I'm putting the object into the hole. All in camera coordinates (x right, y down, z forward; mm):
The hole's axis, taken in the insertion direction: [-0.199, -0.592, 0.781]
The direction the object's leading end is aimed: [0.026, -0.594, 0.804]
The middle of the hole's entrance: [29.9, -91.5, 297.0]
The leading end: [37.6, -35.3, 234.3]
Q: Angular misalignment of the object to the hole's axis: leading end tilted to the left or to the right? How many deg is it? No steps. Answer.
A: Right, 13 degrees

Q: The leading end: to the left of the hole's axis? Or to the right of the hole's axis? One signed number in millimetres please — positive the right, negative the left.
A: -9

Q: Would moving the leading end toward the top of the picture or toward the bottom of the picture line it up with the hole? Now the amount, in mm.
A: Up, 7 mm

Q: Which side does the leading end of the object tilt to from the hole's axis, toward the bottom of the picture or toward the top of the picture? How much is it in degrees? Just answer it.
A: Down, 1 degree
